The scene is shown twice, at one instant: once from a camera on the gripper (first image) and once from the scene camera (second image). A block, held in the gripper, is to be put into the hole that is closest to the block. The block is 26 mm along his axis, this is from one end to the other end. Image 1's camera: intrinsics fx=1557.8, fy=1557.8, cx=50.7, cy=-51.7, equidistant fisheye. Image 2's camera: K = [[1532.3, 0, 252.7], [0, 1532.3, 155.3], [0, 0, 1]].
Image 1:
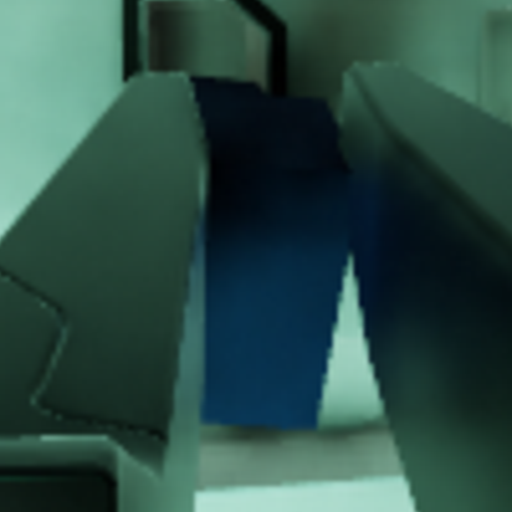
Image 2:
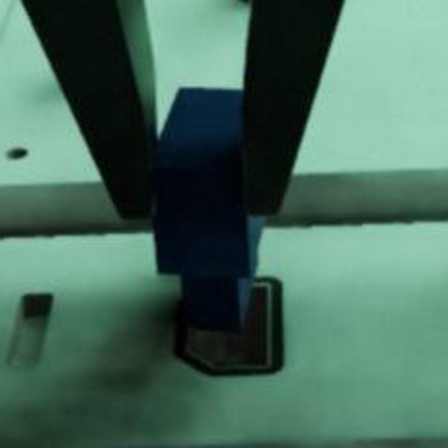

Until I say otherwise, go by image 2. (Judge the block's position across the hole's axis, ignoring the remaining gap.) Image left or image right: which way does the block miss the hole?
Image left
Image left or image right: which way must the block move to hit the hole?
Image right
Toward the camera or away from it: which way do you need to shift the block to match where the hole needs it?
Toward
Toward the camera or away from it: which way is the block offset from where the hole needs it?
Away
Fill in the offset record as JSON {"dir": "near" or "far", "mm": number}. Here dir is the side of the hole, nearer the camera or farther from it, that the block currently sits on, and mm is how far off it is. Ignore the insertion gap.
{"dir": "far", "mm": 6}
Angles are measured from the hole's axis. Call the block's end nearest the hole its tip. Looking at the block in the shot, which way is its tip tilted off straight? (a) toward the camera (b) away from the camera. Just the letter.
b
